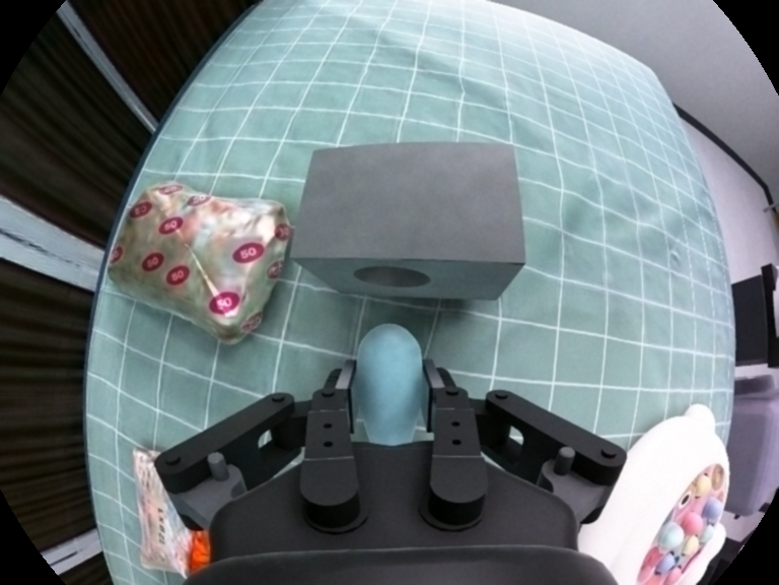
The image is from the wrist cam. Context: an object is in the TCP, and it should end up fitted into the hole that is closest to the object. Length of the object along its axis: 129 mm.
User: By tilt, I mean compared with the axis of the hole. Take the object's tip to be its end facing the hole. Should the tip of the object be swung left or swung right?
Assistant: It should be swung right.

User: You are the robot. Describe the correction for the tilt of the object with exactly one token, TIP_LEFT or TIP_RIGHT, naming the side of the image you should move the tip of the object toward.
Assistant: TIP_RIGHT

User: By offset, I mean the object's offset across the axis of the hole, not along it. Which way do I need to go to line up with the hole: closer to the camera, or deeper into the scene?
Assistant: Closer to the camera.

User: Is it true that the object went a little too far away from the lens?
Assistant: Yes

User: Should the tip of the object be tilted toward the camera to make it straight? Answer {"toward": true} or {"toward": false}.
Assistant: {"toward": false}

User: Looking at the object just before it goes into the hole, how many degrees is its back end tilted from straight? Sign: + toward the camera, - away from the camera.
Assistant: -3°
